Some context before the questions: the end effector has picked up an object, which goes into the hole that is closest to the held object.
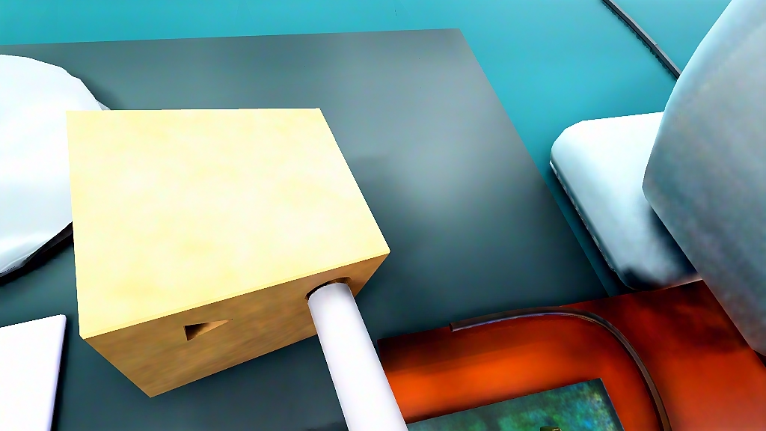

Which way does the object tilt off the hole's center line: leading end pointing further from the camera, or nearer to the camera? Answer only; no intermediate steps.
further
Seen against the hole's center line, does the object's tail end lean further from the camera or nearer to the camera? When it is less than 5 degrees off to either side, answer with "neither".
nearer
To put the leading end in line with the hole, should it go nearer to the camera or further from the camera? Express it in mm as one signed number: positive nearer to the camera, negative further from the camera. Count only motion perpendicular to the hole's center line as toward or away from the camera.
-0.5
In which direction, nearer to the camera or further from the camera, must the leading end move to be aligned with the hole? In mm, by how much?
0.5 mm further
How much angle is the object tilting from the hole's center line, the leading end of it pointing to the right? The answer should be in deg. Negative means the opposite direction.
+1
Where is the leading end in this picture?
(328, 293)
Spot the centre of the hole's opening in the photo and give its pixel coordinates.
(328, 289)
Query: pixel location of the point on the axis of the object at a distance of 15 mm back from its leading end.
(351, 356)
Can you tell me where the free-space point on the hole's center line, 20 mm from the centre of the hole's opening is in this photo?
(362, 375)
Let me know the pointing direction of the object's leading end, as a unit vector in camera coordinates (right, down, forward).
[-0.40, -0.74, 0.54]
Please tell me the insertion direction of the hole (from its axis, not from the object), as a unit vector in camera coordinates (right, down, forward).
[-0.42, -0.82, 0.40]
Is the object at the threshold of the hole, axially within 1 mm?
yes
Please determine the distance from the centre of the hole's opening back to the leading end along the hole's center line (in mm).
1.0
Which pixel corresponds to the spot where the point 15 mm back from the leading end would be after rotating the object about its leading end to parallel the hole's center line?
(353, 357)
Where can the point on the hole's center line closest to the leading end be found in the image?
(330, 292)
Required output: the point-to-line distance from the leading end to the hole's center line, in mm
0.6
